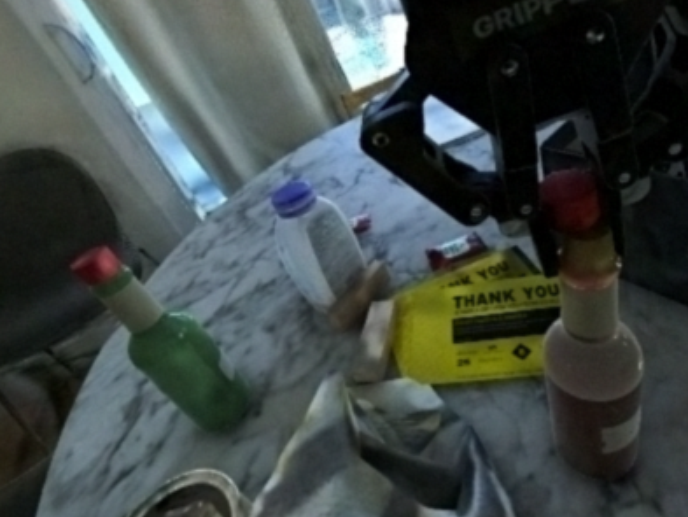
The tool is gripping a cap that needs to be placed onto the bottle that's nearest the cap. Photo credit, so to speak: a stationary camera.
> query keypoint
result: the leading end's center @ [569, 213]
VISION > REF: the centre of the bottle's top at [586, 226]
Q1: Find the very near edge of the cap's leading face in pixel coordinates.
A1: [570, 232]
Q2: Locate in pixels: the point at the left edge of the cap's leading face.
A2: [541, 216]
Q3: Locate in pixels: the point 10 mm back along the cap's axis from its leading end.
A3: [566, 195]
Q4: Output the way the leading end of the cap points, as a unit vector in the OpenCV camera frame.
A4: [0.37, 0.74, 0.56]
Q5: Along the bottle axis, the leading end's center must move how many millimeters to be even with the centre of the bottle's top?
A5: 2 mm
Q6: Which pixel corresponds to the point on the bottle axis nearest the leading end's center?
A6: [586, 223]
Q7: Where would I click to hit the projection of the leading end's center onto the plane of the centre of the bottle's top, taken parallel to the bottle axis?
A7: [570, 216]
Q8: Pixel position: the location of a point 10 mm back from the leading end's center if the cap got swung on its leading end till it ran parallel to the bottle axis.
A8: [568, 194]
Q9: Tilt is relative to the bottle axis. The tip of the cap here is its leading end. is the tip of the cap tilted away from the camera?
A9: yes
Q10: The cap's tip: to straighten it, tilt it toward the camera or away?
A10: Toward, by 4°.
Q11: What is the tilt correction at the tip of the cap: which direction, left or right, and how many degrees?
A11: Left, 6°
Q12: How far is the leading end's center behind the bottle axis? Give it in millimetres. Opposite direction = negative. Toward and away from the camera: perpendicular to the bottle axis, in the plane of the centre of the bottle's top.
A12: 7
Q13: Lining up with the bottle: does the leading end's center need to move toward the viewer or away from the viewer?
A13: toward
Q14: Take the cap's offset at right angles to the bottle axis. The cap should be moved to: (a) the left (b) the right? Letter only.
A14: b
